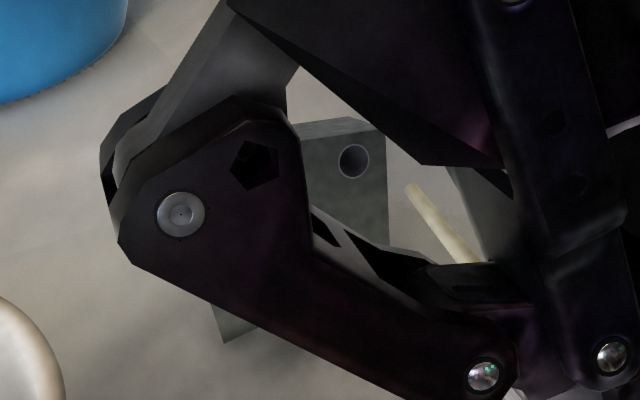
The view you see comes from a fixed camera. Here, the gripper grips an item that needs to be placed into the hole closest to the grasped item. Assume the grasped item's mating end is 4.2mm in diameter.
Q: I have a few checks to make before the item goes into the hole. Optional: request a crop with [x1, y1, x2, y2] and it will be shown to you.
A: [280, 100, 480, 300]
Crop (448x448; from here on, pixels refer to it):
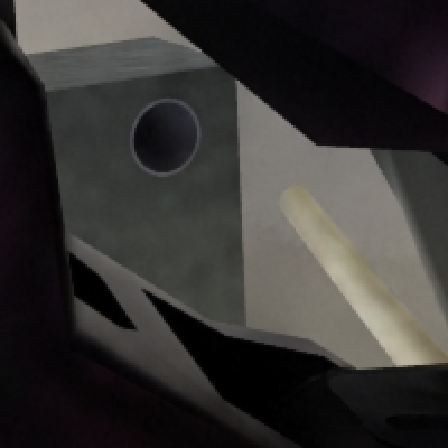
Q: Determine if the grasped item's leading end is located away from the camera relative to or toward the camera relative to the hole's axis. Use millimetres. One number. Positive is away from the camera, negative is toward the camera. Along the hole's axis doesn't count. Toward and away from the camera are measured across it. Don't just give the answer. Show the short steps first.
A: Leading end at [291, 196], hole at [165, 137]
Gap along the axis ≈ 29.2 mm
Pushed straight in, it lands at [169, 149]
Its miss has a component of 8.4 px away from the camera
Scale that way ≈ 7.13 px/mm
Offset = 8.4 / 7.13 = 1.2 mm
Final answer: 1.2
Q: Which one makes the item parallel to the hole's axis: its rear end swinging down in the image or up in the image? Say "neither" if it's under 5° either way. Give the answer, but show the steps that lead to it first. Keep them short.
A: Leading end at [291, 196]
20 mm back along its center line: [366, 292]
If it were straight, that would be at [389, 235]
The difference has a component of 61.4 px down in the image
At about 9.65 px/mm, that's 61.4 / 9.65 = 6.4 mm
Its rear end leans asin(6.4 / 20) = 19° that way, so its leading end points up in the image
Final answer: Up
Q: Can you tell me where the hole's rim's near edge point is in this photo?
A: [136, 125]
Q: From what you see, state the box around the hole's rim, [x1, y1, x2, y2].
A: [133, 101, 197, 172]
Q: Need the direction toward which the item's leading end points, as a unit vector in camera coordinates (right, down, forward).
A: [-0.32, -0.50, 0.80]
